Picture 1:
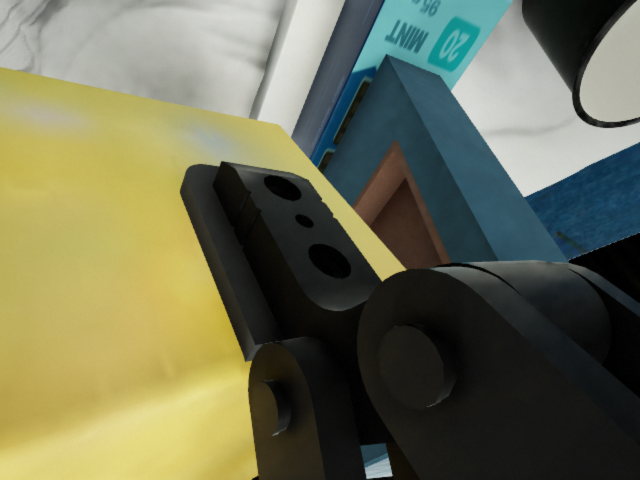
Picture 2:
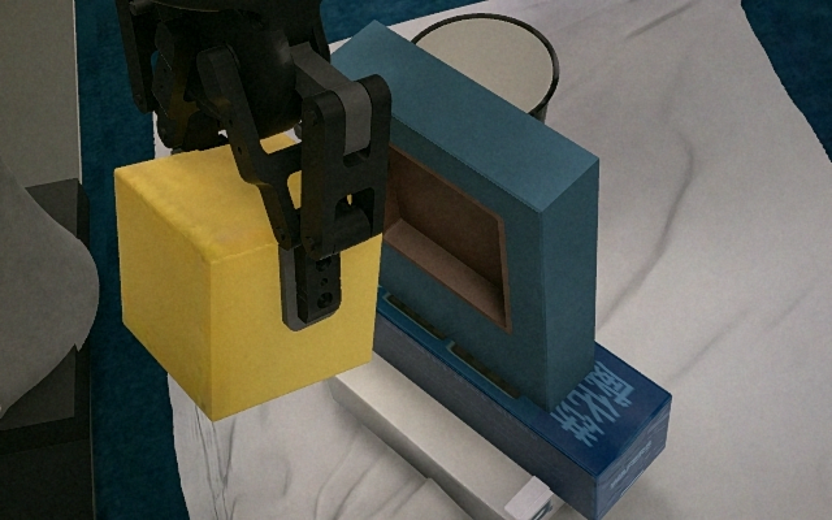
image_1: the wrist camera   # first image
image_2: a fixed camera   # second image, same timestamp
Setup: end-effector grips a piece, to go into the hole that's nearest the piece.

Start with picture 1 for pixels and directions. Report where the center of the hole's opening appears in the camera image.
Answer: [369, 281]
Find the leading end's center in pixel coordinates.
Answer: [289, 289]
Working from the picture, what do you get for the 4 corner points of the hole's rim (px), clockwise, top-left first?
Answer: [394, 149], [466, 321], [344, 409], [320, 260]
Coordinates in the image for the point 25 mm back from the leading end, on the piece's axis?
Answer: [212, 302]
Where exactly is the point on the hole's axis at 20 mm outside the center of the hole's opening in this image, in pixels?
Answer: [324, 275]
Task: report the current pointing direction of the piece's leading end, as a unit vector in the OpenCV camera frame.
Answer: [0.73, -0.04, 0.68]
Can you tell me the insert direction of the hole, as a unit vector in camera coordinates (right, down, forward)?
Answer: [0.91, 0.15, 0.38]
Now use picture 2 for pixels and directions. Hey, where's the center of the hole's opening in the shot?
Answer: [433, 228]
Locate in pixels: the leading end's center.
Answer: [326, 243]
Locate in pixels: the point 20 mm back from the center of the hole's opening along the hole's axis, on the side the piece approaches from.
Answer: [398, 259]
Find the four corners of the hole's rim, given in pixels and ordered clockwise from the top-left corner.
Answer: [355, 122], [497, 219], [507, 329], [380, 235]
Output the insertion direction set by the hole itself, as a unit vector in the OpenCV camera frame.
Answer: [0.69, -0.63, 0.36]
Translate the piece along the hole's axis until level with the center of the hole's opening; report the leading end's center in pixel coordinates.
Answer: [400, 179]
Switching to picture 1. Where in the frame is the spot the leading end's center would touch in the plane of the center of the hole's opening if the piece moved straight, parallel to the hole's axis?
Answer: [403, 301]
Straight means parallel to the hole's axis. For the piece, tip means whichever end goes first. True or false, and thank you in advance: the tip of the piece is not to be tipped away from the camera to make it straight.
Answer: True
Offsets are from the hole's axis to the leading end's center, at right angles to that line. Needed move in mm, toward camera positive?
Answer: -24 mm
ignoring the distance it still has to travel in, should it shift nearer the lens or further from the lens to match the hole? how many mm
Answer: further from the lens, 24 mm
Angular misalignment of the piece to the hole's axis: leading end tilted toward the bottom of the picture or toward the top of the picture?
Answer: Up
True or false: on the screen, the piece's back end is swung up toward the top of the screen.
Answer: False
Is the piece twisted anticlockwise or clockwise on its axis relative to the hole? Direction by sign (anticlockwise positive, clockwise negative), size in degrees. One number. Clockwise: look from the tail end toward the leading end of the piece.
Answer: 9
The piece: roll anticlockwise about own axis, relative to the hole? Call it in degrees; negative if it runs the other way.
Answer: 9
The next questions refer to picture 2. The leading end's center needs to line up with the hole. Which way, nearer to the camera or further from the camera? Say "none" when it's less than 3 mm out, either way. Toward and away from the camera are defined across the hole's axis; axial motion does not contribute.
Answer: Further
